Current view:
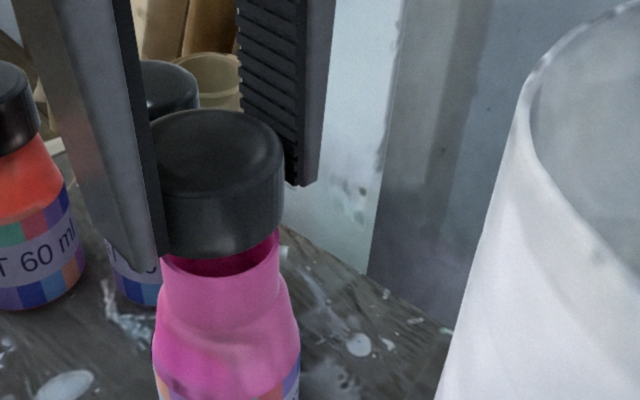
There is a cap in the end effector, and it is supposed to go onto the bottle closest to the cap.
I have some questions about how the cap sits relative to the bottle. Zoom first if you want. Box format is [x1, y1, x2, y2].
[110, 100, 330, 320]
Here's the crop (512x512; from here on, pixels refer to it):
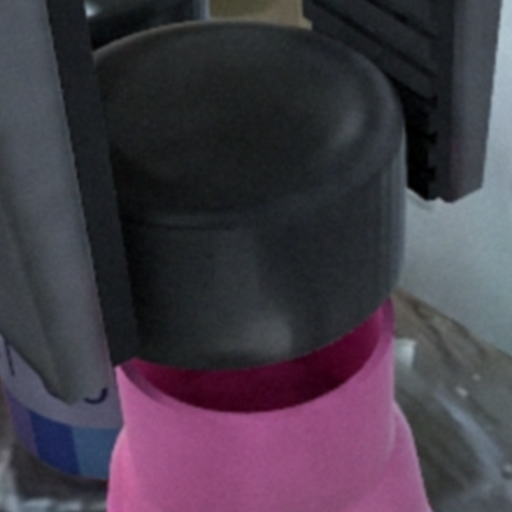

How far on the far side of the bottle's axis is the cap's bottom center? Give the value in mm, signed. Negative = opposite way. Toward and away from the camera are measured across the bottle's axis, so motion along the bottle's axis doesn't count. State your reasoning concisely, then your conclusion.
Bottom at (231, 250), bottle at (254, 319)
Gap along the axis ≈ 3.6 mm
Pushed straight on, it lands at (234, 276)
Its miss has a component of 44.5 px further from the camera
Scale that way ≈ 6.57 px/mm
Offset = 44.5 / 6.57 = 6.8 mm
Answer: +6.8

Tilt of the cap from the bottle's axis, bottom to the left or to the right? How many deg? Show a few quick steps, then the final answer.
Bottom at (231, 250)
10 mm back along its center line: (224, 171)
If it were straight, that would be at (225, 171)
The difference has a component of 1.0 px to the left
At about 10.43 px/mm, that's 1.0 / 10.43 = 0.1 mm
Its top leans asin(0.1 / 10) = 1° that way, so its bottom points to the right
Answer: 1° right

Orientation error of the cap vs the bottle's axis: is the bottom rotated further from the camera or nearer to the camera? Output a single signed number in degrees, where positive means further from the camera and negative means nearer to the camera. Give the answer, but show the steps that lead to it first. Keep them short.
If it were straight, the cap would be seen about 50° from end-on
It's seen about 51° from end-on
Its top leans 51 - 50 = 1° further from the camera, so its bottom points nearer to the camera
Answer: -1

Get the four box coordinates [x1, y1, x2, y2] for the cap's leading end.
[52, 148, 406, 372]

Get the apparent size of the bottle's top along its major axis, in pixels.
286

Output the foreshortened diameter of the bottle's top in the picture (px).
192

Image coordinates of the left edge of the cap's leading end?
(51, 265)

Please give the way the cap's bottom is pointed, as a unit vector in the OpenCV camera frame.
[-0.04, 0.78, 0.62]

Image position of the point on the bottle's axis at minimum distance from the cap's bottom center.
(252, 293)
